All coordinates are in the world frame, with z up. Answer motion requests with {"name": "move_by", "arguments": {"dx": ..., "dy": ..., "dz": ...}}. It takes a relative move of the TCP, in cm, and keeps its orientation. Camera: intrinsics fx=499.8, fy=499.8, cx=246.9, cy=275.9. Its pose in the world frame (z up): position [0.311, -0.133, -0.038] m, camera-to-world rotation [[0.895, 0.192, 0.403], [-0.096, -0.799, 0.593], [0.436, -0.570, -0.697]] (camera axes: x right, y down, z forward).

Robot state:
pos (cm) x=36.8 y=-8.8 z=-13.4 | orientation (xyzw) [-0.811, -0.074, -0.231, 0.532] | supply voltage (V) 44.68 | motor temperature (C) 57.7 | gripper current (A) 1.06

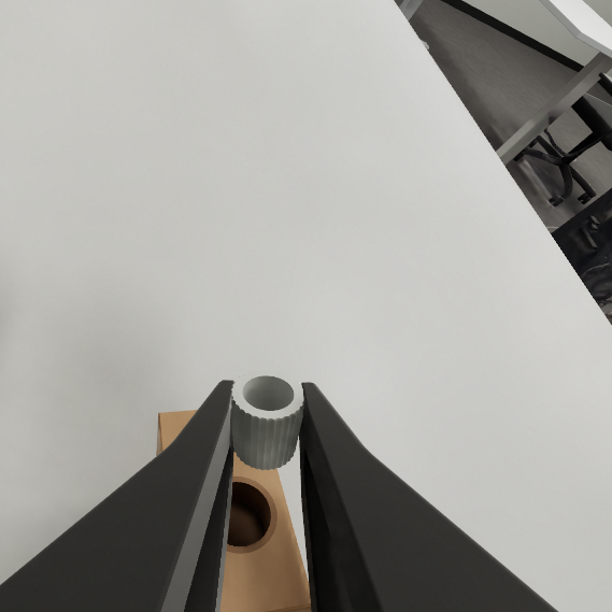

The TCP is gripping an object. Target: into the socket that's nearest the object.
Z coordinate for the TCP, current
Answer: -13.4

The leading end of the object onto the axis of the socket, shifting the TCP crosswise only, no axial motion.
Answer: {"name": "move_by", "arguments": {"dx": -0.3, "dy": -0.3, "dz": 0.0}}

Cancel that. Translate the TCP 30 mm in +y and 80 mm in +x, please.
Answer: {"name": "move_by", "arguments": {"dx": 8.0, "dy": 3.0, "dz": 0.0}}
